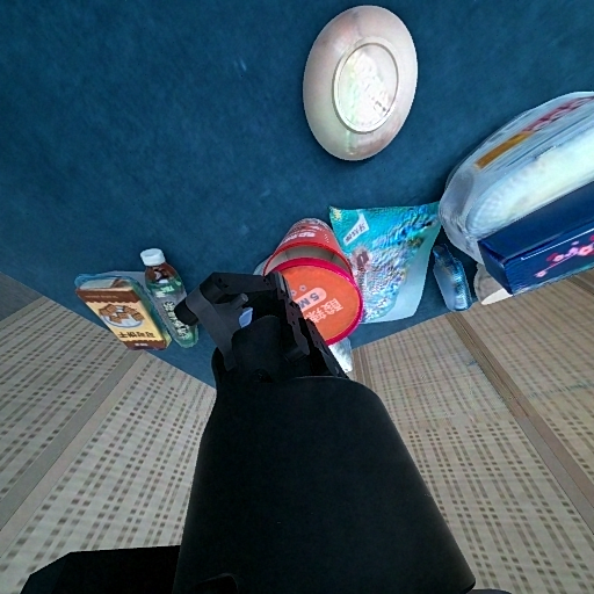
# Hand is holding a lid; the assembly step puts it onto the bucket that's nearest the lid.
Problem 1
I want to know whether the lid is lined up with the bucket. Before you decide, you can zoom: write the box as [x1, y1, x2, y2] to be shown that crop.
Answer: [200, 180, 400, 380]
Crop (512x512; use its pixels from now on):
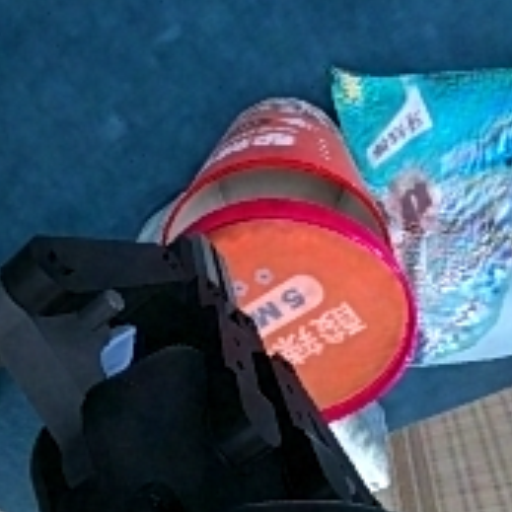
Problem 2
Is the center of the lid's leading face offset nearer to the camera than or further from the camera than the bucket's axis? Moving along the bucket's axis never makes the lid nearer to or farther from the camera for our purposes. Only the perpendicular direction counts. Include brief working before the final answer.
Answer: Leading end at (277, 317), bucket at (274, 272)
Gap along the axis ≈ 23.1 mm
Pushed straight on, it lands at (279, 286)
Its miss has a component of 13.3 px further from the camera
Scale that way ≈ 1.68 px/mm
Offset = 13.3 / 1.68 = 7.9 mm
Answer: Further
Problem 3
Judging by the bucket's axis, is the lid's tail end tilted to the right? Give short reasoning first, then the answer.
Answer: Leading end at (277, 317)
10 mm back along its center line: (279, 332)
If it were straight, that would be at (276, 332)
The difference has a component of 3.0 px to the right
At about 2.31 px/mm, that's 3.0 / 2.31 = 1.3 mm
Its tail end leans asin(1.3 / 10) = 7° that way, so its leading end points to the left
Answer: Yes
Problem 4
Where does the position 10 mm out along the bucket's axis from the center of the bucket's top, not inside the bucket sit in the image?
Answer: (273, 285)
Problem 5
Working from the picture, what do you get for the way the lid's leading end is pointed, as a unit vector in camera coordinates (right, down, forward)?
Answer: [-0.05, -0.62, 0.78]
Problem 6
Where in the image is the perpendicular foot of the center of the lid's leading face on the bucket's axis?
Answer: (272, 303)
